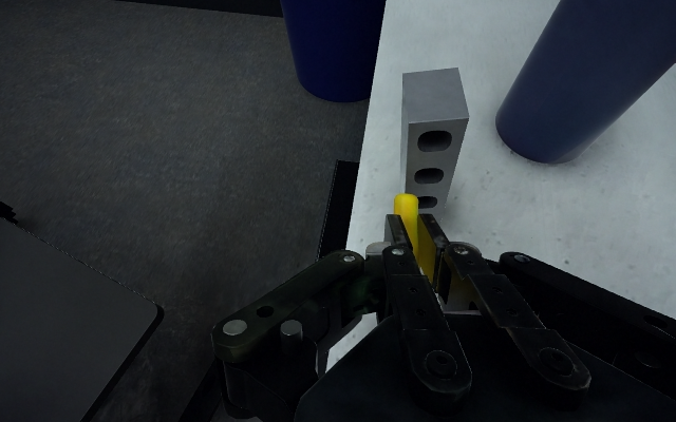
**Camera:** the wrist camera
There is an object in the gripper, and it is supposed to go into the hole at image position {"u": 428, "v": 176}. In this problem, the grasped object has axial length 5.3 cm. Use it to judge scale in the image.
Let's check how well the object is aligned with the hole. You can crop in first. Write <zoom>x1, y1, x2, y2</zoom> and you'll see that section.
<zoom>360, 140, 480, 260</zoom>
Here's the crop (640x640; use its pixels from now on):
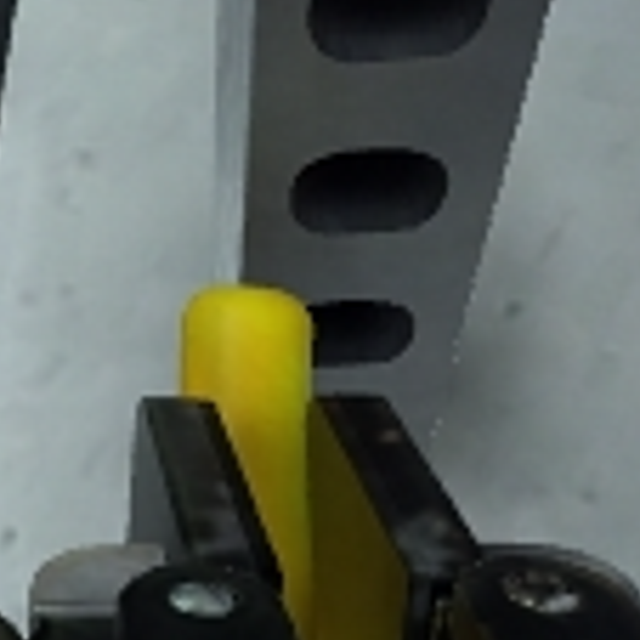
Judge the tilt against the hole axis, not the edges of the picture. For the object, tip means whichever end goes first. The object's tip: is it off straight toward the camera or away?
Toward, by 12°.
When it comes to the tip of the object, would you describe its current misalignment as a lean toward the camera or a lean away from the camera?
Toward
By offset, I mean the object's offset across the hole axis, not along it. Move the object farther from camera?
No
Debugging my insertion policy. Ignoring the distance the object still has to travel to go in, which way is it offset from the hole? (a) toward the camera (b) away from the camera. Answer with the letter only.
b
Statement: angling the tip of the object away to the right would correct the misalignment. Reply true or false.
false
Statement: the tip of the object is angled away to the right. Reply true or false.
true
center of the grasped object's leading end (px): x=246, y=296
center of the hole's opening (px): x=367, y=194
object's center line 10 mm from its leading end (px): x=246, y=394
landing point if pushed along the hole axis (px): x=241, y=244
